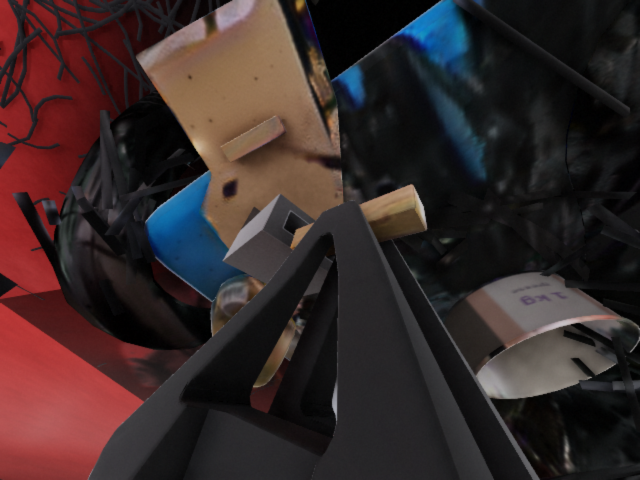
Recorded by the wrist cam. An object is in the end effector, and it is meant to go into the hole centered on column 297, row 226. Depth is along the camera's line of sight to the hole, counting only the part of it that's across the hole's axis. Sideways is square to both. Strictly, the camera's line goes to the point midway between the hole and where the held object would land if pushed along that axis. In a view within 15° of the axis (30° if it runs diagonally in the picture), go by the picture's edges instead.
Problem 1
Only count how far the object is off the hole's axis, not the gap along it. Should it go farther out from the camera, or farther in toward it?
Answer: Farther out from the camera, 9.1 mm.
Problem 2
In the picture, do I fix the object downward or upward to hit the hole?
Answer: Fix it upward in the picture.
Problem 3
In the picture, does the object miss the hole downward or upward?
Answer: It misses downward in the picture.
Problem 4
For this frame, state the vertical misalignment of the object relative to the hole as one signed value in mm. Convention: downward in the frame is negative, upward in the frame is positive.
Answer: -8.3 mm
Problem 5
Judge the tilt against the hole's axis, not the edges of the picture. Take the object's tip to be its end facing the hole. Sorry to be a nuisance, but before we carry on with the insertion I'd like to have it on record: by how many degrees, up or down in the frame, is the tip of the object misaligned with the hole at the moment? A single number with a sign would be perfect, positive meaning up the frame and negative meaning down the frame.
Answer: +8°
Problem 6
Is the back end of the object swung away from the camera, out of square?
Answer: Yes
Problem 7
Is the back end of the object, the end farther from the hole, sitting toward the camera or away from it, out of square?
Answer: Away from it
